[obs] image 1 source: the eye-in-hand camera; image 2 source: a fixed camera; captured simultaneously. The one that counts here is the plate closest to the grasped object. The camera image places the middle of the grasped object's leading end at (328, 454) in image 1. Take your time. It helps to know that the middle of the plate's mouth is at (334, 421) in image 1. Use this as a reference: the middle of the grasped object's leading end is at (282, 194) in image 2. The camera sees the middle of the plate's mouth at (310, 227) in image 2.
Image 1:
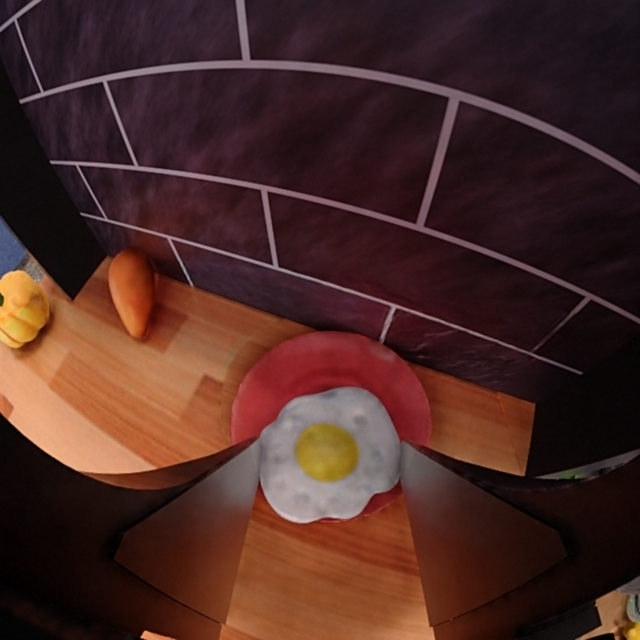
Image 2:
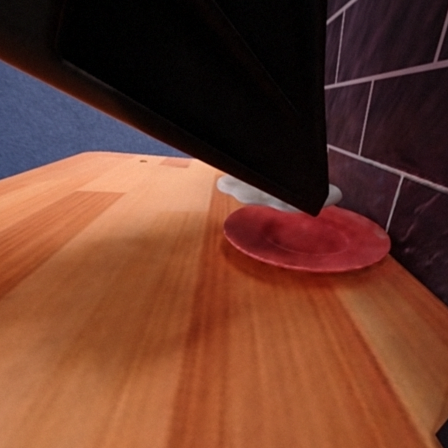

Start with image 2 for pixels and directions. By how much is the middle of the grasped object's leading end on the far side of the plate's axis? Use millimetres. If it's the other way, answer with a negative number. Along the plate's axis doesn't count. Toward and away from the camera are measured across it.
-8
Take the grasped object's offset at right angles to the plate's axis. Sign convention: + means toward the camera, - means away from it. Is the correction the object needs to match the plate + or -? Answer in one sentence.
The correction is -.
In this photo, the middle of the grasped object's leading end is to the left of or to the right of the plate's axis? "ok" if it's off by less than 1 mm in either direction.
left
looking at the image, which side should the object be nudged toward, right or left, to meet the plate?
right
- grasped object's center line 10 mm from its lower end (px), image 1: (328, 451)
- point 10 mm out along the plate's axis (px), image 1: (335, 416)
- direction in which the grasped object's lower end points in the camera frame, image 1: [0.00, 0.49, 0.87]
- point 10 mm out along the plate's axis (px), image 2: (312, 210)
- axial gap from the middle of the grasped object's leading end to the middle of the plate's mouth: 19 mm
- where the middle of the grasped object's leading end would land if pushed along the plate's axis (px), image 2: (281, 229)
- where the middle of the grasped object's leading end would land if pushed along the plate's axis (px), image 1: (327, 459)
